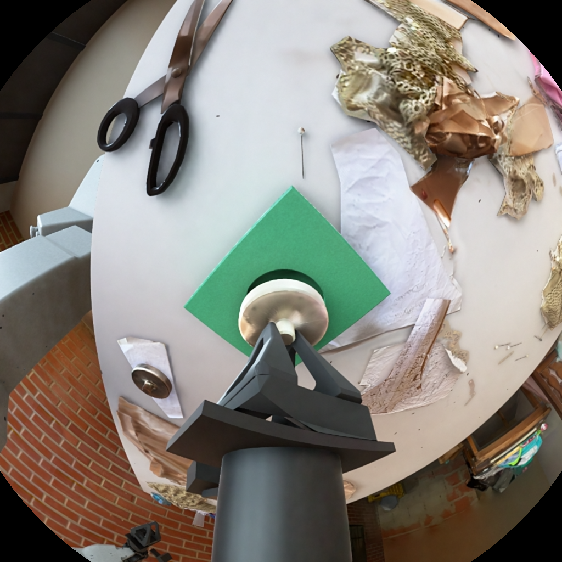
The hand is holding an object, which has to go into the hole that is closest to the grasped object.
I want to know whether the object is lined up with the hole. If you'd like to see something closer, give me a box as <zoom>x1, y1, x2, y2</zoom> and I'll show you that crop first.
<zoom>210, 210, 380, 380</zoom>
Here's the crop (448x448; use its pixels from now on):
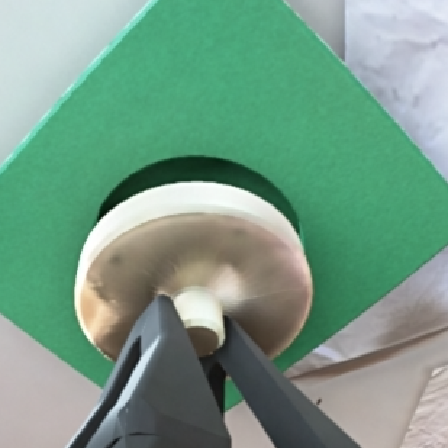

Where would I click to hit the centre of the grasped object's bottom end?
(192, 278)

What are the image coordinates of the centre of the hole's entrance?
(196, 256)

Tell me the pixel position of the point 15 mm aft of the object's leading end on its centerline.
(195, 311)

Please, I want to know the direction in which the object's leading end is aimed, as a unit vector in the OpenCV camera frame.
[-0.03, -0.50, 0.86]

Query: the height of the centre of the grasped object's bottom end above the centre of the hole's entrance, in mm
15

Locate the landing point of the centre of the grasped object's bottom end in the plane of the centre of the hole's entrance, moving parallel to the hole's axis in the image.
(194, 254)

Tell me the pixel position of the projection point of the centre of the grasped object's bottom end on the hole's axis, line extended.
(195, 280)

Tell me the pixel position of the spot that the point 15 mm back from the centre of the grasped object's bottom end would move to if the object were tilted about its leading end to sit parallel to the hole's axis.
(191, 307)

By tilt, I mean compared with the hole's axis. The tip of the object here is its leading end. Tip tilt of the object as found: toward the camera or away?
As found, the tip is tilted 6° toward the camera.

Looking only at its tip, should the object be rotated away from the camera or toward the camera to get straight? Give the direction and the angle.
Away from the camera, 6°

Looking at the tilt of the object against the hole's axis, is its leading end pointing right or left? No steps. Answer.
left
